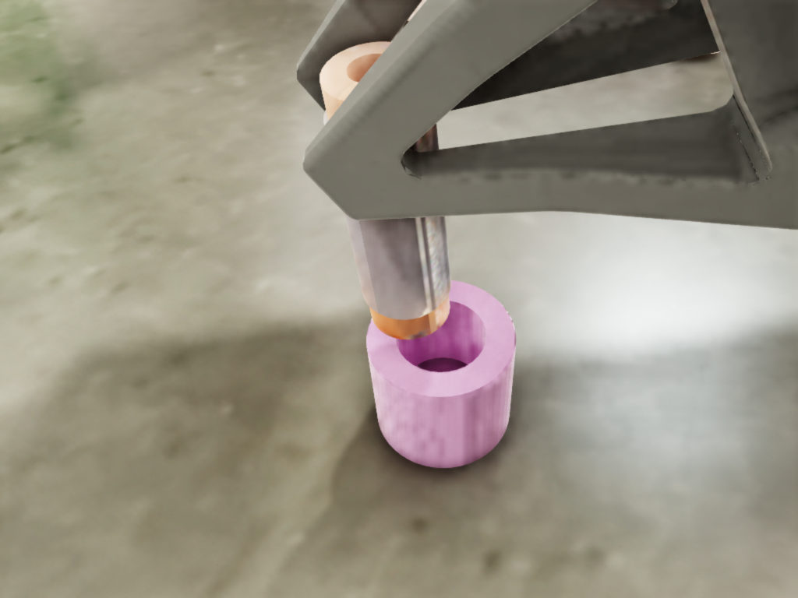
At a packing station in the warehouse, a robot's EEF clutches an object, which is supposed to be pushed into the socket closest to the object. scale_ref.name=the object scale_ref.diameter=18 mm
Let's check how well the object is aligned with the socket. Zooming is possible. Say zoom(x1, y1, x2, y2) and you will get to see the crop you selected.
zoom(260, 200, 530, 470)
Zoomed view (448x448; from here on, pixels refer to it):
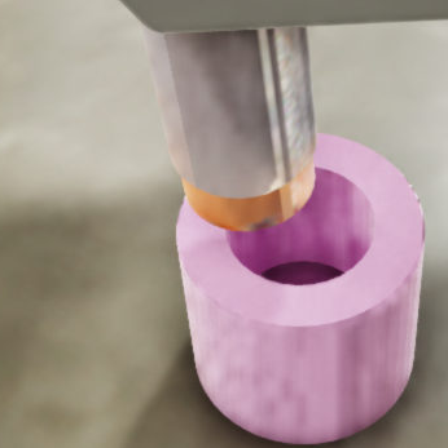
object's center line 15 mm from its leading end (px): x=236, y=99
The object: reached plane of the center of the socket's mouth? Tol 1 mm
no
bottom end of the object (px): x=249, y=182
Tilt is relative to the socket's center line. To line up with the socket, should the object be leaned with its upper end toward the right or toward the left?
Its upper end should be leaned toward the right.
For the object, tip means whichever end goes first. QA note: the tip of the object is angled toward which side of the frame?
Right
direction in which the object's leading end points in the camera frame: [0.11, 0.65, 0.75]
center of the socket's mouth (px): x=299, y=223
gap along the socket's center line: 11.2 mm
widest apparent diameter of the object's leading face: 131 px
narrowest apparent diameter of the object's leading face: 99 px
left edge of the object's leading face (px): x=184, y=187
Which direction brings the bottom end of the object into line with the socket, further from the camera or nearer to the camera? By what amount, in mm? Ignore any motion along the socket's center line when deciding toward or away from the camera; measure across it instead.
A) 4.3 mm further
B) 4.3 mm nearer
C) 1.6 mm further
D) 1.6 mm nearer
C
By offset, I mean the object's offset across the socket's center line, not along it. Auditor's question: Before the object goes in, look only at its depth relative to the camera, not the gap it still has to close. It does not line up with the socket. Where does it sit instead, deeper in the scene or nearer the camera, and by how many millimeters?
Nearer the camera, 1.6 mm
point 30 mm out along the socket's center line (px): x=294, y=65
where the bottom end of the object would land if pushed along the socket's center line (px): x=253, y=235
